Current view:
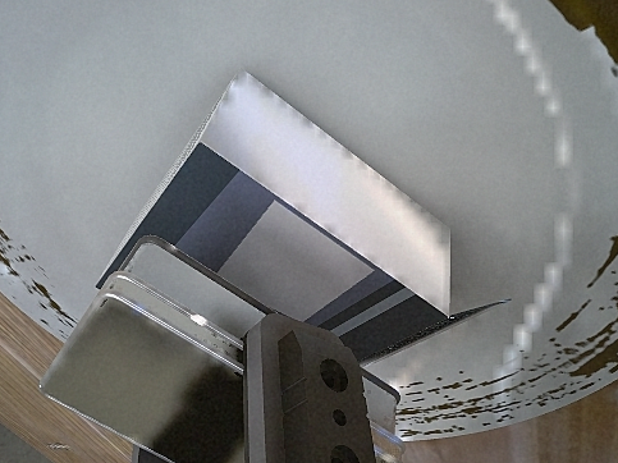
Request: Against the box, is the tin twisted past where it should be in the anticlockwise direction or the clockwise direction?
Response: anticlockwise
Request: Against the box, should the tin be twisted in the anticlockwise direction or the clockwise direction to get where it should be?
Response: clockwise
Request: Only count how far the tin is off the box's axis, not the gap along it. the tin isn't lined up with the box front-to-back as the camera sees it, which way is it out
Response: forward, toward the camera
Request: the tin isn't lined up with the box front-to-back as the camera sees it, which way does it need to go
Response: back, away from the camera
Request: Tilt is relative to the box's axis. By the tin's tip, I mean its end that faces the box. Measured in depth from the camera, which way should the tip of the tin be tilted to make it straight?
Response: Toward the camera
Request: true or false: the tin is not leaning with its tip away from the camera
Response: false
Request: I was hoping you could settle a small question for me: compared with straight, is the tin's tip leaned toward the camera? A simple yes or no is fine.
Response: No
